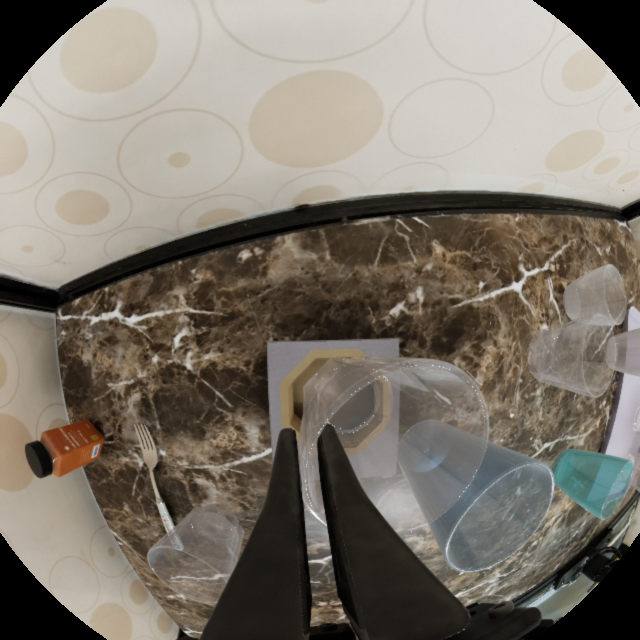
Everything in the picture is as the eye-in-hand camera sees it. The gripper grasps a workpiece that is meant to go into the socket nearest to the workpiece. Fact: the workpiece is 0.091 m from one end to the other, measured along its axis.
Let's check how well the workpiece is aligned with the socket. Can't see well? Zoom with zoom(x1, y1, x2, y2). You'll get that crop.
zoom(250, 250, 450, 450)
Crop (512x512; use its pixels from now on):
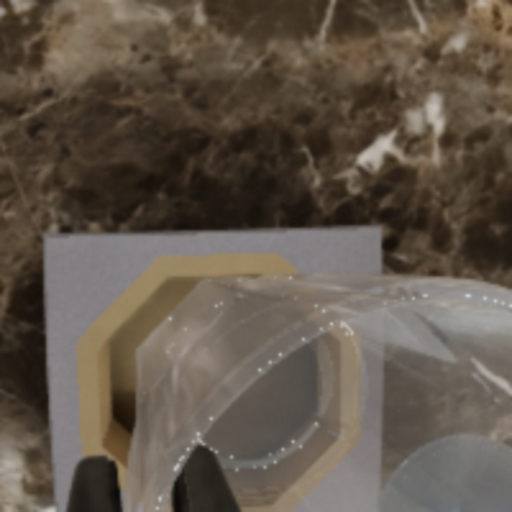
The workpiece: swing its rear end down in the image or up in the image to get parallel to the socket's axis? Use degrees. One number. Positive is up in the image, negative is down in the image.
4.5
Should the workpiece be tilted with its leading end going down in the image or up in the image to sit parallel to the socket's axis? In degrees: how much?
down, 4.5 degrees
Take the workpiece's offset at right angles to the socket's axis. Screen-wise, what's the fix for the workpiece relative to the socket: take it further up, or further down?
Take it further down on the screen.
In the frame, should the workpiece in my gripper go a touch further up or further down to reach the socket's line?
down
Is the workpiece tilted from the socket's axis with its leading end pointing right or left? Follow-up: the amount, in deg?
left, 9.0 degrees
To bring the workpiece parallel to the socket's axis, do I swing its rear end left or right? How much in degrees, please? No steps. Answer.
left, 9.0 degrees
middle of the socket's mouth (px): (221, 396)
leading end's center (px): (251, 388)
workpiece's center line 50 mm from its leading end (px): (316, 457)
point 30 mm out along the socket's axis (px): (230, 424)
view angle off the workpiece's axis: 23.0 degrees
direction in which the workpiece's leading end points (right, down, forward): [-0.16, 0.01, 0.99]
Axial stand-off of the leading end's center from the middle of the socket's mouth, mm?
Unclear from nearly end-on: roughly 0 to 17 mm. A look from the side would settle it.
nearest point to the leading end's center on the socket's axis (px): (223, 402)
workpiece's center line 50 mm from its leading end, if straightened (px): (278, 442)
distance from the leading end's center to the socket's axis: 8 mm
